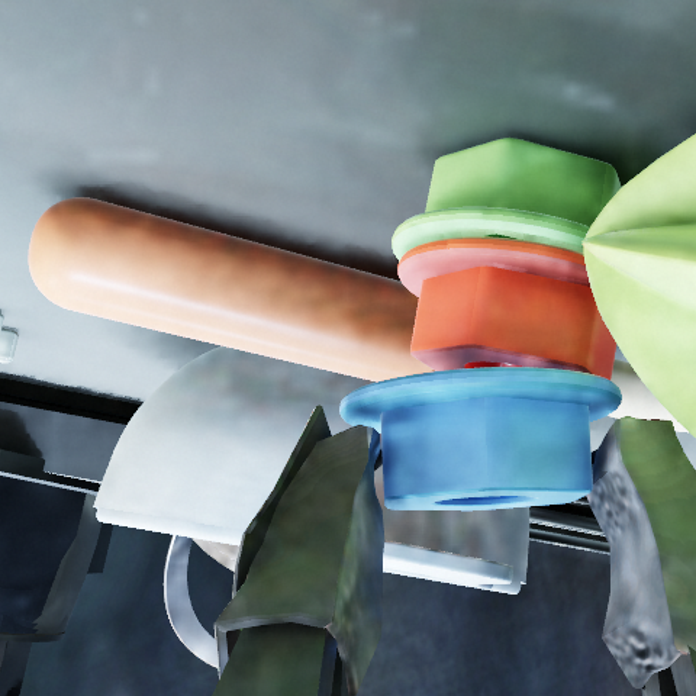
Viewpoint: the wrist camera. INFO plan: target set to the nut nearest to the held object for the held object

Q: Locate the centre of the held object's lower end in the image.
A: x=480, y=396
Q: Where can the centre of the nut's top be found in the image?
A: x=510, y=375
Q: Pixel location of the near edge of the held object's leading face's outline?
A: x=482, y=364
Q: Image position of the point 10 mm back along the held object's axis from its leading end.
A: x=483, y=476
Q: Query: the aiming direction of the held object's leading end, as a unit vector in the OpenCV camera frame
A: [-0.04, -0.99, 0.16]
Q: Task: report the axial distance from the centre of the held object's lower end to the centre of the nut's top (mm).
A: 5.2 mm
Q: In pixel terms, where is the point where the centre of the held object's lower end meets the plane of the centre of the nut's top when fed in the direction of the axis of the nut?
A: x=487, y=355
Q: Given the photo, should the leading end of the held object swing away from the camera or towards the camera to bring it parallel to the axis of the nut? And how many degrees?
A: Towards, 1°
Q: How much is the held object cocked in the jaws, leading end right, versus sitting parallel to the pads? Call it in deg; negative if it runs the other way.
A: 1
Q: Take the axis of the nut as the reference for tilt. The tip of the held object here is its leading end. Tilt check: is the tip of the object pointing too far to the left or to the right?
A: left
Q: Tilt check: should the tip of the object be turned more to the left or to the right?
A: right
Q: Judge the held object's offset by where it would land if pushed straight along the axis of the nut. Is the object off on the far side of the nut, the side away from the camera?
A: No
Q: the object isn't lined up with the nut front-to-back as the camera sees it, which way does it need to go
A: back, away from the camera
